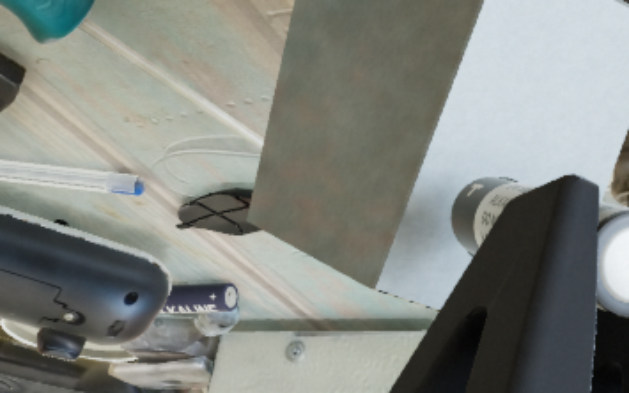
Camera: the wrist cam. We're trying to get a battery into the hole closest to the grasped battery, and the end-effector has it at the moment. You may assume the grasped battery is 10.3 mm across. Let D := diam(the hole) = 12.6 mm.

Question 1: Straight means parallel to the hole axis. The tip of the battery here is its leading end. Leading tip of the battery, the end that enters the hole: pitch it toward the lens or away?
Toward the lens
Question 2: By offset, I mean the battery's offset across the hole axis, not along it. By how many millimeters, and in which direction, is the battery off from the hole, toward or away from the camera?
8.6 mm toward the camera
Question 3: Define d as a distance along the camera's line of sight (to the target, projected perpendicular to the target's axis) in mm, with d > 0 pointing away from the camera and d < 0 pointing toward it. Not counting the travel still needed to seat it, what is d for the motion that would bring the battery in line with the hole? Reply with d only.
8.6
